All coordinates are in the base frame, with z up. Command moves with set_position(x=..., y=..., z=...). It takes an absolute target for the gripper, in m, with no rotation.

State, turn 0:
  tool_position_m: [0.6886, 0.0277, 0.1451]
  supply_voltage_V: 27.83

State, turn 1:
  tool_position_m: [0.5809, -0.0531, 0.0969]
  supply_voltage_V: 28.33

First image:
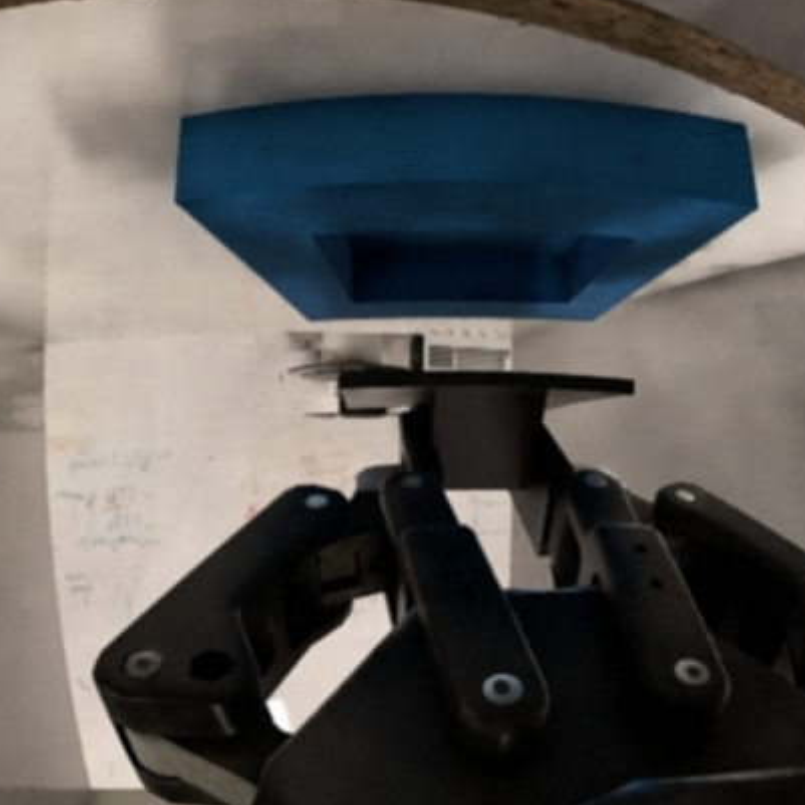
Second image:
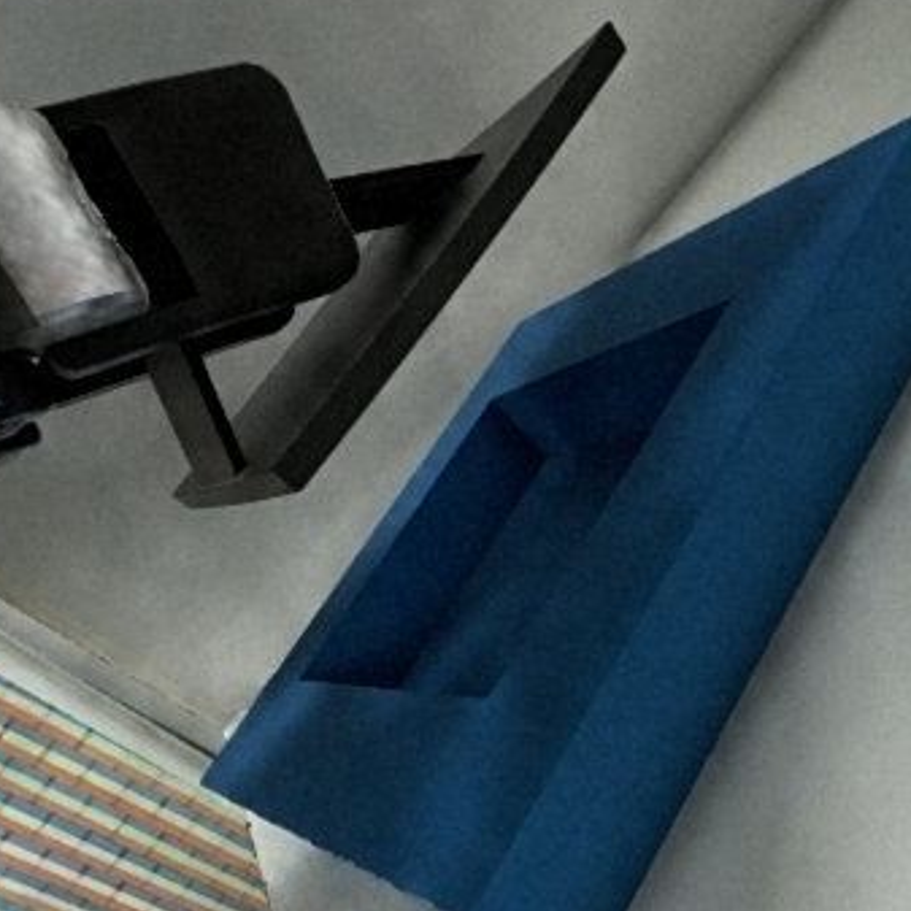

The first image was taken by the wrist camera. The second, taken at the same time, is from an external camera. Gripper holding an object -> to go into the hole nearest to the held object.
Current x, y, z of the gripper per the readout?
[0.5809, -0.0531, 0.0969]
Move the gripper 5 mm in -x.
set_position(x=0.5759, y=-0.0531, z=0.0969)
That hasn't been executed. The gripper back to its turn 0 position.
set_position(x=0.6886, y=0.0277, z=0.1451)
